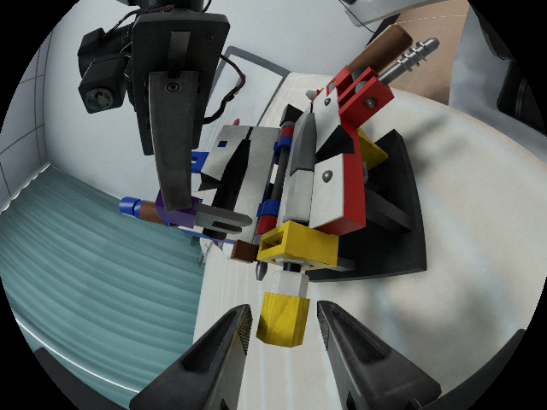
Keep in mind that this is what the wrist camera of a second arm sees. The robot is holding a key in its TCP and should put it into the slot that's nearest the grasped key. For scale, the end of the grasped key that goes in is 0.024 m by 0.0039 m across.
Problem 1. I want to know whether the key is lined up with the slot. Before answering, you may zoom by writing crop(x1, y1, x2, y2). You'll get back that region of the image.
crop(100, 80, 320, 300)
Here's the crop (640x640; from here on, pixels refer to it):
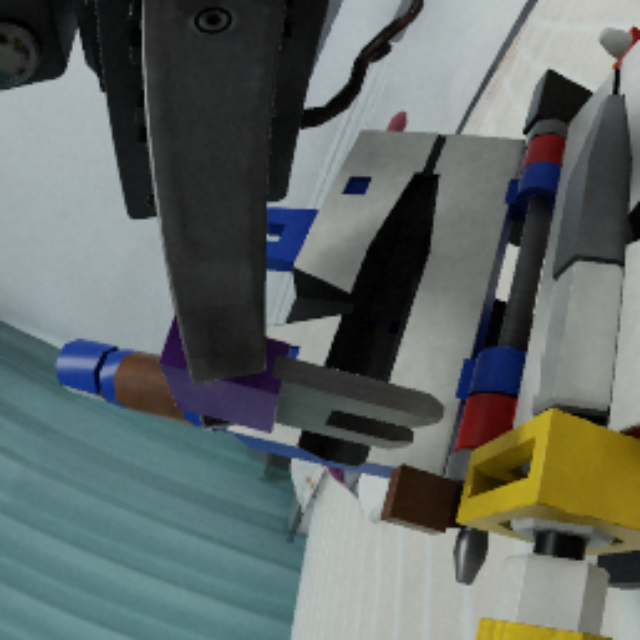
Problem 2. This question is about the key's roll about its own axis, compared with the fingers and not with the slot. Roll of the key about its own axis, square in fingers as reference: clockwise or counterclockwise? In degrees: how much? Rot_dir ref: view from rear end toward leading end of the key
clockwise, 0.7°
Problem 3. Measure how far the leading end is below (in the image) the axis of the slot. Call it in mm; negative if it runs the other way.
-2.9
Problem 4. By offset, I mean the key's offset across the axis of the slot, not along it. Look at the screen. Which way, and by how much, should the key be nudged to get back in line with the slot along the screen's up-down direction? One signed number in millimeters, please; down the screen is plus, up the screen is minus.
+2.9 mm
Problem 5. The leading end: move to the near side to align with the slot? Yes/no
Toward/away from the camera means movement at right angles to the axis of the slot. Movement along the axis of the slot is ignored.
yes
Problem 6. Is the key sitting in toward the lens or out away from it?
out
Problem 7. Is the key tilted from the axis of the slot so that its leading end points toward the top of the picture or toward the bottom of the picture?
up
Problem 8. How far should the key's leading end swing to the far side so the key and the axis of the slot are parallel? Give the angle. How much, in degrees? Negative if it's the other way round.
-1.1
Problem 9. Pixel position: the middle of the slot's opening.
(498, 470)
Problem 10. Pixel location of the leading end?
(424, 428)
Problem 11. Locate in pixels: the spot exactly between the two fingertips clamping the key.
(229, 396)
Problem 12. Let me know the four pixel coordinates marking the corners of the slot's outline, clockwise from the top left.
(474, 466), (535, 436), (528, 476), (467, 497)
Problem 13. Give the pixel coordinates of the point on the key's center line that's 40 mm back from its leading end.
(189, 369)
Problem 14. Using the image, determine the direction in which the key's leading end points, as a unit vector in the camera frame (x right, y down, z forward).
[0.90, 0.25, 0.35]
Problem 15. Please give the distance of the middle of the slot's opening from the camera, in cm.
9.7 cm
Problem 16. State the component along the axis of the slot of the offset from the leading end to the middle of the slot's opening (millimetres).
13.8 mm
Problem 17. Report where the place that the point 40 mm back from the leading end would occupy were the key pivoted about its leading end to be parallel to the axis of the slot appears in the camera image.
(197, 345)
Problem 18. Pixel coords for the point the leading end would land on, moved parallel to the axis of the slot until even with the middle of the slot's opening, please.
(498, 453)
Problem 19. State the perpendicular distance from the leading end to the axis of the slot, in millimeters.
3.8 mm
